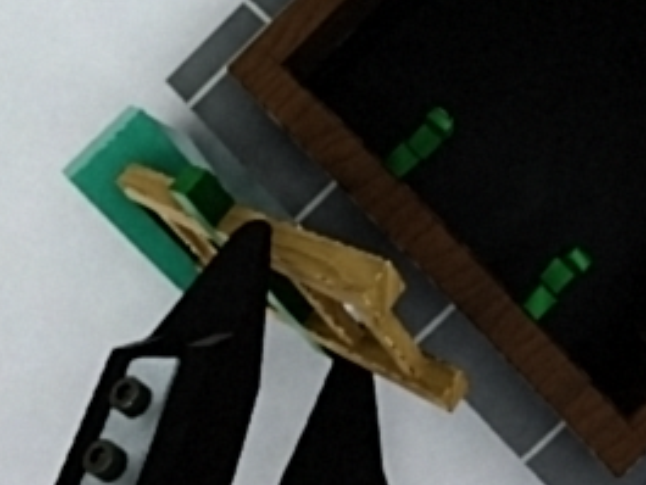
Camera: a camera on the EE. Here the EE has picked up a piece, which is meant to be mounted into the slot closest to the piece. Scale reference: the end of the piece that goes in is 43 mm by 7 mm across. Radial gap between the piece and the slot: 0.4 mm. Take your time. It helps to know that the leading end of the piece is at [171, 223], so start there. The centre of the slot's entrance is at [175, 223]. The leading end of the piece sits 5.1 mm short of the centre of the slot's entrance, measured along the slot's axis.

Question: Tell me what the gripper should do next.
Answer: Tilt the piece's tail end 11° left and 2° up in the image, pivoting on its leading end. Shift the piece 3.0 mm right and 1.4 mm down in the image. Then guide it straight in.
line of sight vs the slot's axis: 23°
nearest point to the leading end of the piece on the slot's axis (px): [181, 227]
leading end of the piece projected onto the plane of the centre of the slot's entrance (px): [165, 219]
